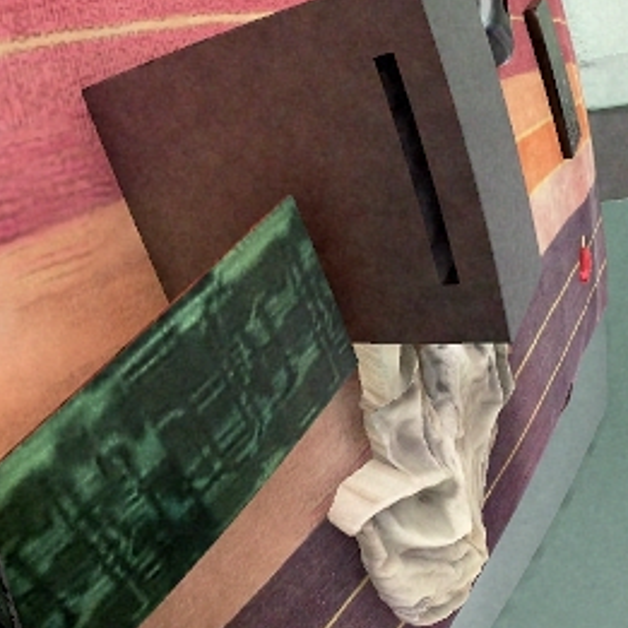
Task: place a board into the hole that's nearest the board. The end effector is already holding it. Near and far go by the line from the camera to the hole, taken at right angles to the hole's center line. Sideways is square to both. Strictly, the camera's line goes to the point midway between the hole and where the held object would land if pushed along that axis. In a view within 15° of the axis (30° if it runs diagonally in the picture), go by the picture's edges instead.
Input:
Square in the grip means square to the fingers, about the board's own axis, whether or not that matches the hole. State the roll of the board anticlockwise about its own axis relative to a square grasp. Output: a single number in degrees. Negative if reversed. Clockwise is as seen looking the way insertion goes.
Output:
-1
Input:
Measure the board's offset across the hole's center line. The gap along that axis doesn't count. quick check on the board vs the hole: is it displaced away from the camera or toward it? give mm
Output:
away from the camera, 28.4 mm
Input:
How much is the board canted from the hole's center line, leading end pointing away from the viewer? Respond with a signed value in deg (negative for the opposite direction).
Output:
-10
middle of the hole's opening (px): (420, 175)
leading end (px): (326, 284)
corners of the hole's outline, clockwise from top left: (372, 57), (393, 51), (460, 284), (440, 285)
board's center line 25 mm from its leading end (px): (250, 371)
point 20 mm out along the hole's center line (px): (375, 224)
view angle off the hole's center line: 30°
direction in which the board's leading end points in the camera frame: [0.63, -0.55, 0.54]
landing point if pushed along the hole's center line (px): (339, 270)
